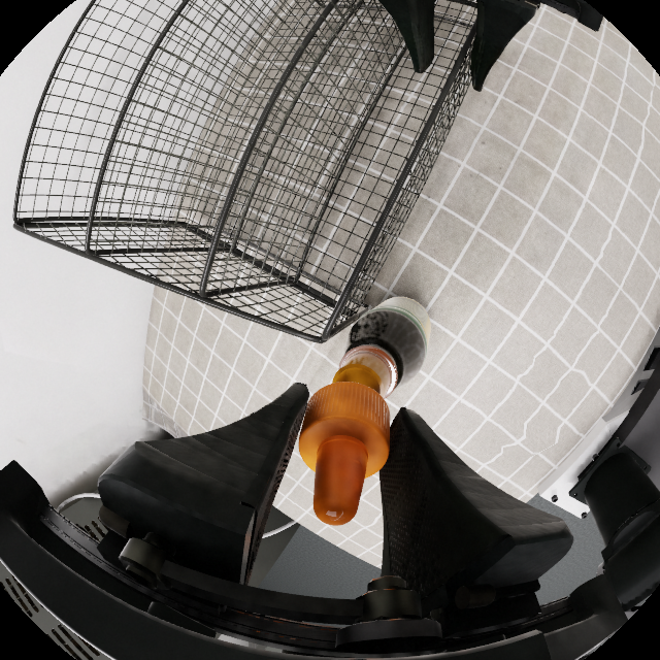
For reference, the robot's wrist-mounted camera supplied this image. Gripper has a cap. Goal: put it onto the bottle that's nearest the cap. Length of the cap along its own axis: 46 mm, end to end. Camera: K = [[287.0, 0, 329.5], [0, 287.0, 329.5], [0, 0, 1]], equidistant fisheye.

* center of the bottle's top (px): (357, 389)
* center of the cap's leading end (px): (347, 417)
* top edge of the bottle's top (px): (358, 363)
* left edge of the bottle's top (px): (331, 385)
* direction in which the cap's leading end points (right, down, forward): [0.13, -0.32, 0.94]
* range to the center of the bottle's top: 13.3 cm
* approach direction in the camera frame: [0.36, -0.21, 0.91]
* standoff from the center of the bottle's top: 26.7 mm
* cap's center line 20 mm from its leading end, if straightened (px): (327, 447)
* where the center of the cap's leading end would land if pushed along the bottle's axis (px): (365, 389)
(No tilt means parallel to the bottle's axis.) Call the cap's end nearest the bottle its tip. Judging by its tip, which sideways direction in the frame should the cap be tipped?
Right
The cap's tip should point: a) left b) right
b
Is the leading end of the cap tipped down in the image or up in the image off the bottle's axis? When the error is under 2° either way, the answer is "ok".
up
